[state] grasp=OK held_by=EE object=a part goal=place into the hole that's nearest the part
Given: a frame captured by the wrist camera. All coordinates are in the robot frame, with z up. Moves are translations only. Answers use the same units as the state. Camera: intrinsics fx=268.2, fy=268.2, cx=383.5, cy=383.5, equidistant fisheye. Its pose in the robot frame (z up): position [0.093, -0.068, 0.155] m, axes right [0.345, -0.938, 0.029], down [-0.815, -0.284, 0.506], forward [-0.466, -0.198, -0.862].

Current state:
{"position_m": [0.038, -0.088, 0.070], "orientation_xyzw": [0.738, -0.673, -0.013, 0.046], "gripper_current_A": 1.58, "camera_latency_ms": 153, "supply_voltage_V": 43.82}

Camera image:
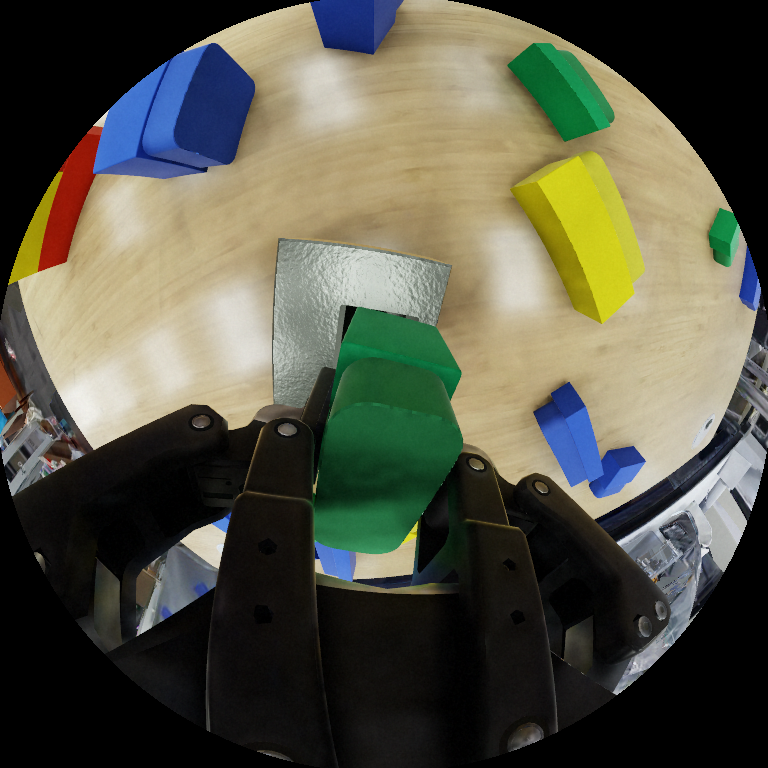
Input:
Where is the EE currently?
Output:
[0.038, -0.088, 0.070]
